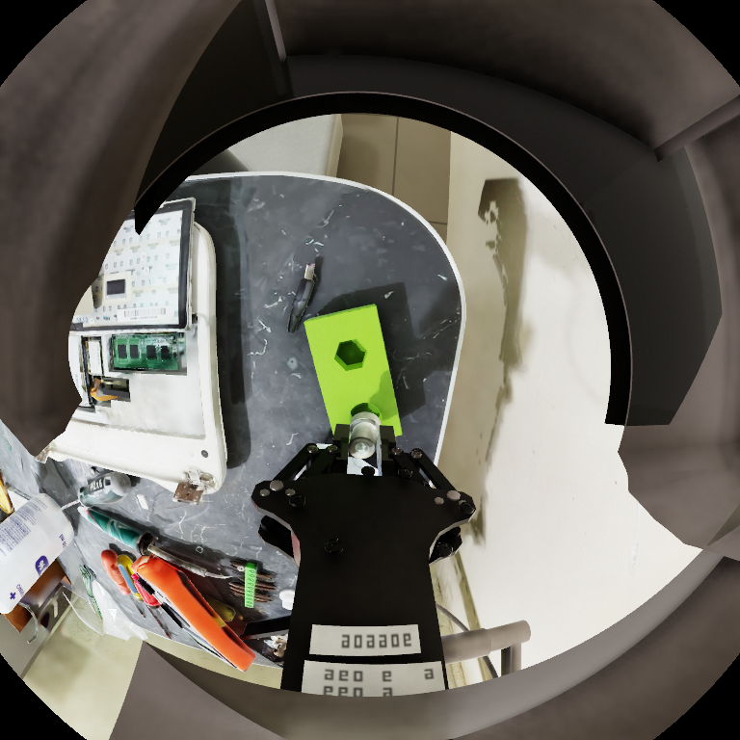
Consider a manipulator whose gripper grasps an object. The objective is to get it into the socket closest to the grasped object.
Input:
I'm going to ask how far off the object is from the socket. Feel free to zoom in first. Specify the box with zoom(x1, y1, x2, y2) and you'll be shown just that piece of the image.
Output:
zoom(300, 360, 400, 460)
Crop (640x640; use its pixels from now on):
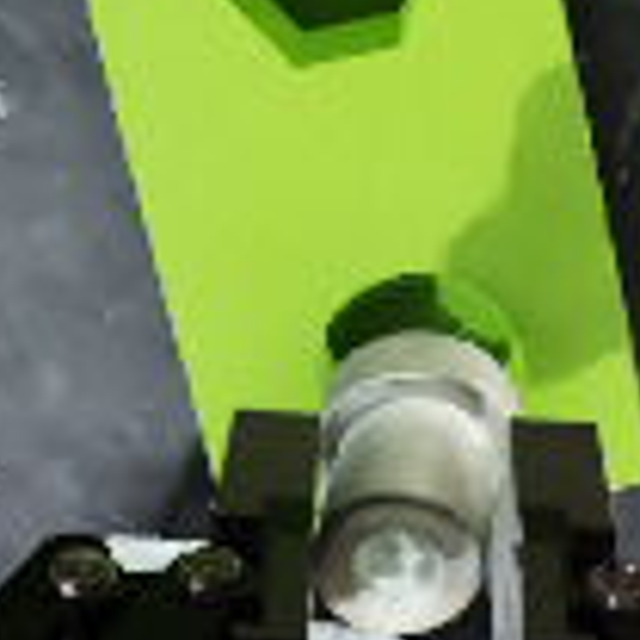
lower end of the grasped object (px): (419, 416)
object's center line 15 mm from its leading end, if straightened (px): (421, 482)
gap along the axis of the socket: 14.6 mm
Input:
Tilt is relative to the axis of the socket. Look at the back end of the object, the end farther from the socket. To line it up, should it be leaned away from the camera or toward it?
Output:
Toward it
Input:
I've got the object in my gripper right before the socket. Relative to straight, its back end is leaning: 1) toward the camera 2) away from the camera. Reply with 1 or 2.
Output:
2
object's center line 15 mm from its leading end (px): (419, 506)
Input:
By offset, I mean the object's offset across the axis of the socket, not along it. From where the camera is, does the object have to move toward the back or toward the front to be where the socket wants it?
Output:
back
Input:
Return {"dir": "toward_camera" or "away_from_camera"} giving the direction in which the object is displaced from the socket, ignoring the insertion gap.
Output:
{"dir": "toward_camera"}
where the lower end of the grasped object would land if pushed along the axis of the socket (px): (418, 360)
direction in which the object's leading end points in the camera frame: [-0.01, -0.41, 0.91]
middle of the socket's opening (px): (421, 374)
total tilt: 10°
